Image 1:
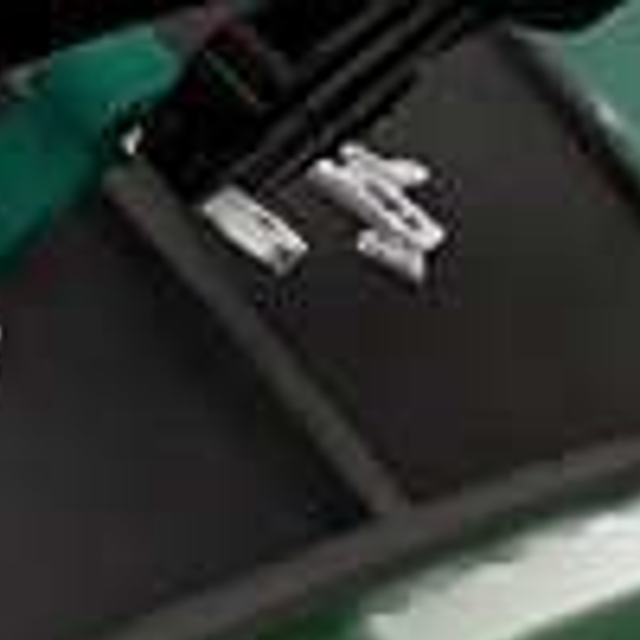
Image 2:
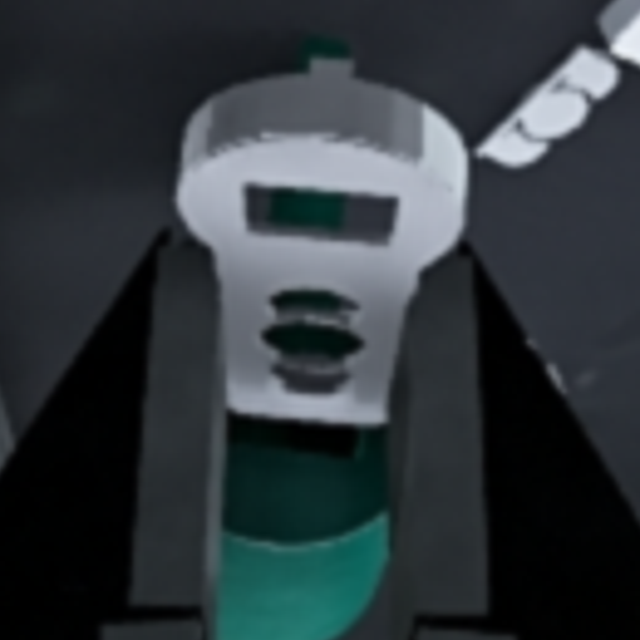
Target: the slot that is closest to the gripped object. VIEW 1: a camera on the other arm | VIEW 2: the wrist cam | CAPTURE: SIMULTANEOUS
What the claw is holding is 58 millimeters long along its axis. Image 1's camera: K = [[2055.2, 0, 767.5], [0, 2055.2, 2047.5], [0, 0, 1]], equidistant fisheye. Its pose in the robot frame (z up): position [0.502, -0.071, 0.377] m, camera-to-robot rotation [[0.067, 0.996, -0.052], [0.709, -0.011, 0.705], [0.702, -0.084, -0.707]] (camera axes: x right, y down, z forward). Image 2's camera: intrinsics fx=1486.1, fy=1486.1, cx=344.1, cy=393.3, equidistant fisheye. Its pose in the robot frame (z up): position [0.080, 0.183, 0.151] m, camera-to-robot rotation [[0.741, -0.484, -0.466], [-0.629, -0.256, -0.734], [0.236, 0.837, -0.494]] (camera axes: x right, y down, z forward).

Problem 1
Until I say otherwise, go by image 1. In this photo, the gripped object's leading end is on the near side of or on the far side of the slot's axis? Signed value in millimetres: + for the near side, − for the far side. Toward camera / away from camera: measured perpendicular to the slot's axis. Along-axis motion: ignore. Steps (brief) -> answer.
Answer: Image 1: leading end at (142, 141), slot at (145, 128)
Image 2: leading end at (310, 388), slot at (283, 417)
Let g be the gap along the axis, d the offset away from image 1's camera, and s the offset to the right in image 1
s ≈ -2.5 mm
In image 1 it looks 2.6 mm out along the axis: 0.88 g + 0.48 d = 2.6
In image 2 it looks 2.5 mm across the axis (right is positive): -0.97 d - 0.24 s = 2.5
Solving: g = 4.0 mm, d = -2.0 mm
Final answer: 2.0
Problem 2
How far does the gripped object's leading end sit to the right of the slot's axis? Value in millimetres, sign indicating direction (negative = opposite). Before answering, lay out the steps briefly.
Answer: Leading end at (142, 141), slot at (145, 128)
Gap along the axis ≈ 4.0 mm
Pushed straight in, it lands at (134, 131)
Its miss has a component of 9.7 px left
Scale that way ≈ 3.93 px/mm
Offset = 9.7 / 3.93 = 2.5 mm
Final answer: -2.5
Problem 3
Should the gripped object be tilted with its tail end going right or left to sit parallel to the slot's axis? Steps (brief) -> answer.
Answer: Leading end at (142, 141)
50 mm back along its center line: (270, 244)
If it were straight, that would be at (239, 265)
The difference has a component of 36.7 px right
At about 3.99 px/mm, that's 36.7 / 3.99 = 9.2 mm
Its tail end leans asin(9.2 / 50) = 11° that way, so its leading end points left
Final answer: Left
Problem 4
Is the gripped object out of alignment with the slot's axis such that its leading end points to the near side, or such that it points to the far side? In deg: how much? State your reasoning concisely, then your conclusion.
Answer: If it were straight, the gripped object would be seen about 62° from end-on
It's seen about 64° from end-on
Its tail end leans 64 - 62 = 2° to the far side, so its leading end points to the near side
Final answer: Near side, 2 deg
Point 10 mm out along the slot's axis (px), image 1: (164, 152)
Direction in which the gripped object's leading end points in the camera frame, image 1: [-0.67, -0.63, -0.40]
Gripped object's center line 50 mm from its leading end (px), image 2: (324, 151)
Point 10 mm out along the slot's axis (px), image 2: (292, 369)
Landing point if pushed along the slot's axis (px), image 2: (306, 407)
